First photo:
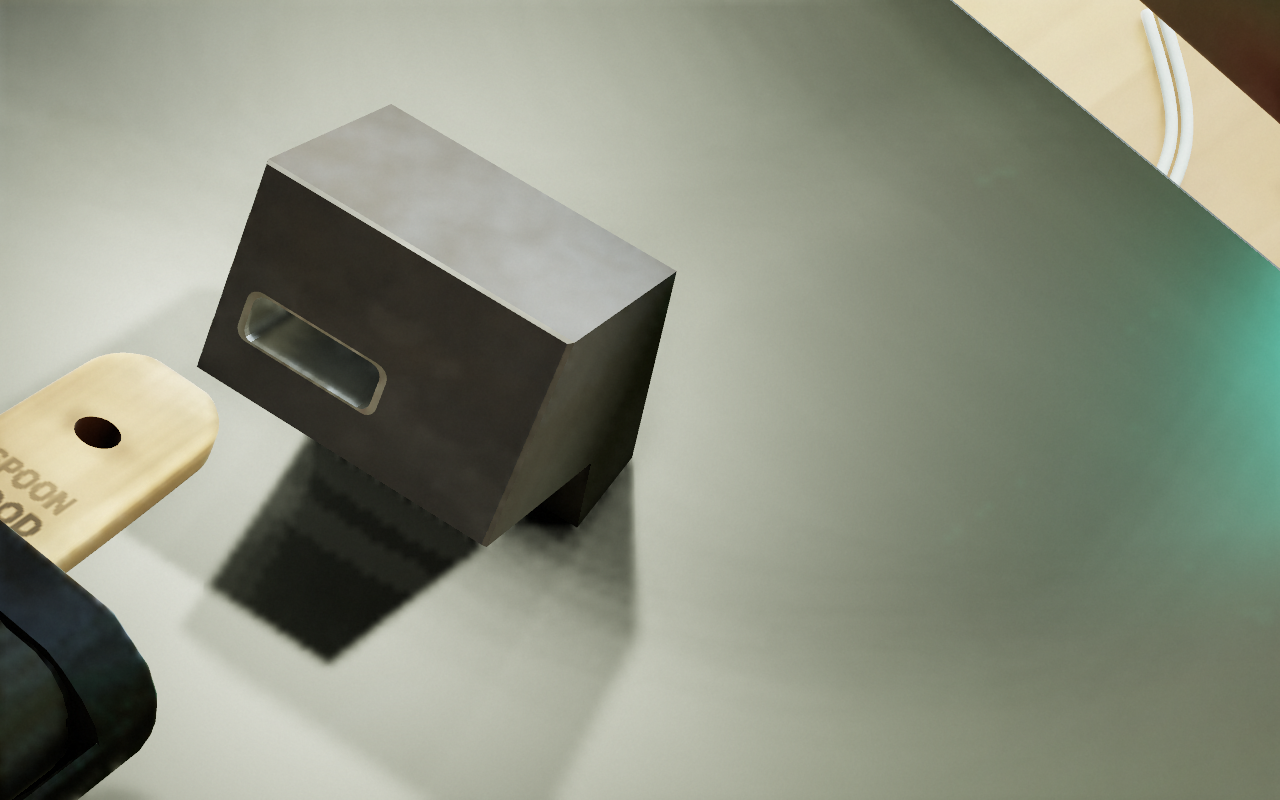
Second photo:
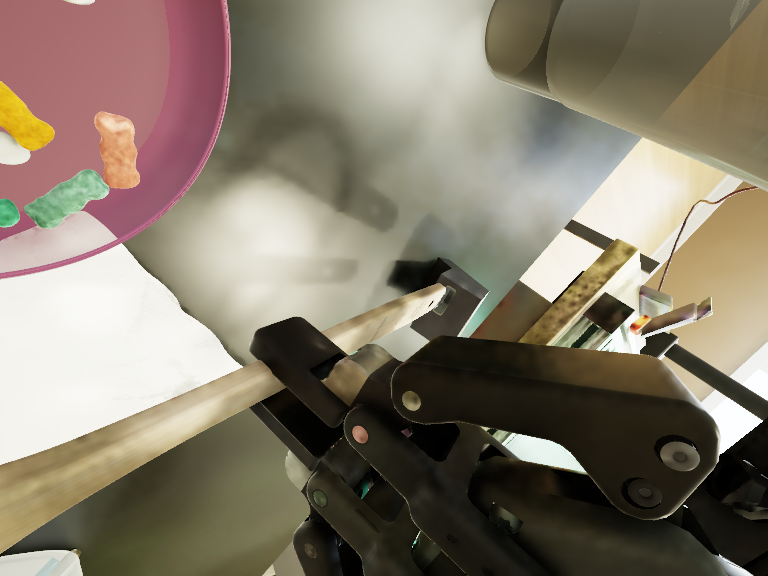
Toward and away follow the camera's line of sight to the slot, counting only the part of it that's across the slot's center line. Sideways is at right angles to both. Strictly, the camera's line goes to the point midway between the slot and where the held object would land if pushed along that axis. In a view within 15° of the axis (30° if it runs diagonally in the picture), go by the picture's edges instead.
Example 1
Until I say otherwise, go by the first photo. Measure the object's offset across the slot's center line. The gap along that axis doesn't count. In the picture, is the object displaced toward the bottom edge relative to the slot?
No
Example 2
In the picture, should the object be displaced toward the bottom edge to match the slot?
Yes
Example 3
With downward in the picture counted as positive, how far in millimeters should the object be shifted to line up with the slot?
+4.5 mm
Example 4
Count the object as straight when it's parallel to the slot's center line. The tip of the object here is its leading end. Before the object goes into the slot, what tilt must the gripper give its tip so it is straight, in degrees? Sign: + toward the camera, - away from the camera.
-2°
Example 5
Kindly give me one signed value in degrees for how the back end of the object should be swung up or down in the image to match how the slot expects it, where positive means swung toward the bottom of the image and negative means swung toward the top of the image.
-3°
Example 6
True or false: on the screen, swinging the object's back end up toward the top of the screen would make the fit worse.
False
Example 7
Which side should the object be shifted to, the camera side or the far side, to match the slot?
The camera side, 7.2 mm.
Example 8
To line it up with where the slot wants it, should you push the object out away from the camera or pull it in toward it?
Pull in
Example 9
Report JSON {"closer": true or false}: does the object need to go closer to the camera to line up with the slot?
{"closer": true}
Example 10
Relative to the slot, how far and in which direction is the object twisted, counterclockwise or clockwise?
It's twisted 3° clockwise.
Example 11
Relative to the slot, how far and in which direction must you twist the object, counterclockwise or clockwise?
Twist it 3° counterclockwise.
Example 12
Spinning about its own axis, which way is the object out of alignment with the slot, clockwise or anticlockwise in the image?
It's out clockwise.
